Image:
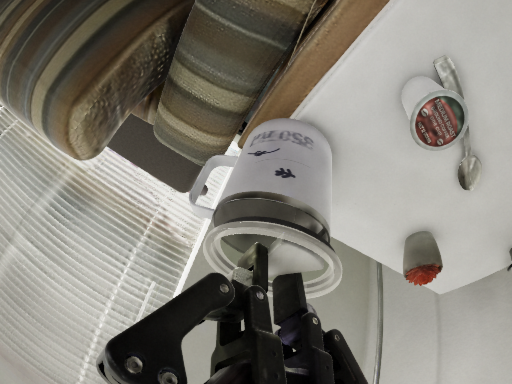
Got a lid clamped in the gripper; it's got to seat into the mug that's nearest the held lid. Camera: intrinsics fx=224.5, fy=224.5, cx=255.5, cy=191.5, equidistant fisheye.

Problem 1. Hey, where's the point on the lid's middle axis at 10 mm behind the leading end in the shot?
[269, 271]

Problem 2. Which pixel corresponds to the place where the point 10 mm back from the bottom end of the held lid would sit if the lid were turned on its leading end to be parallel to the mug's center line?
[269, 271]

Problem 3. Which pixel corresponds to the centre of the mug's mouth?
[269, 237]

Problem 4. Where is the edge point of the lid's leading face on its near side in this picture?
[283, 219]

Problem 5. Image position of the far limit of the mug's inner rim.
[264, 260]

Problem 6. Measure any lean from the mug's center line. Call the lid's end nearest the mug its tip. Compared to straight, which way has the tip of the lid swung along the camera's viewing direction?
Away from the camera

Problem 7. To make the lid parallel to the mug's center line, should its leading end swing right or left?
Left

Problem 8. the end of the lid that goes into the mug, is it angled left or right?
right

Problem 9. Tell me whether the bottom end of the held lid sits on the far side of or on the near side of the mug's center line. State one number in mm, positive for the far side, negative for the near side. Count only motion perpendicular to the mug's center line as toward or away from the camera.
-7.8

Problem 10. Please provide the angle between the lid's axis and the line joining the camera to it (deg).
60.7

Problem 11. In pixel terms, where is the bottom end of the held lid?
[273, 258]

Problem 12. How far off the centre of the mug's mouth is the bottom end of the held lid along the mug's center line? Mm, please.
18.6 mm

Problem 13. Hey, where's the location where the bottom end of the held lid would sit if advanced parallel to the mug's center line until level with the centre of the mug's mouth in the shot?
[278, 234]

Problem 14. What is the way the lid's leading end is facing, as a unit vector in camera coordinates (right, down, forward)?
[0.27, -0.67, 0.69]
